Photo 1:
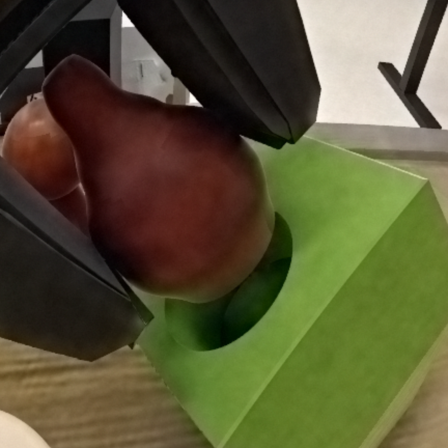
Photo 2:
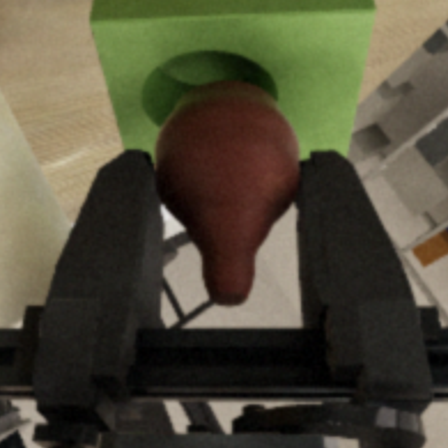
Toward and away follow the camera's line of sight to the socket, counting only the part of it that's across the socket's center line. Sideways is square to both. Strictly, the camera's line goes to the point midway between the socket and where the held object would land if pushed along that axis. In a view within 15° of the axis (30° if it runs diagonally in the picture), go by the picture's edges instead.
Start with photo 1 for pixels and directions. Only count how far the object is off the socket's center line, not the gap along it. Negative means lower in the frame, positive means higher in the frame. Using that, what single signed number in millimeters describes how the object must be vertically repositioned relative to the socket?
-4 mm
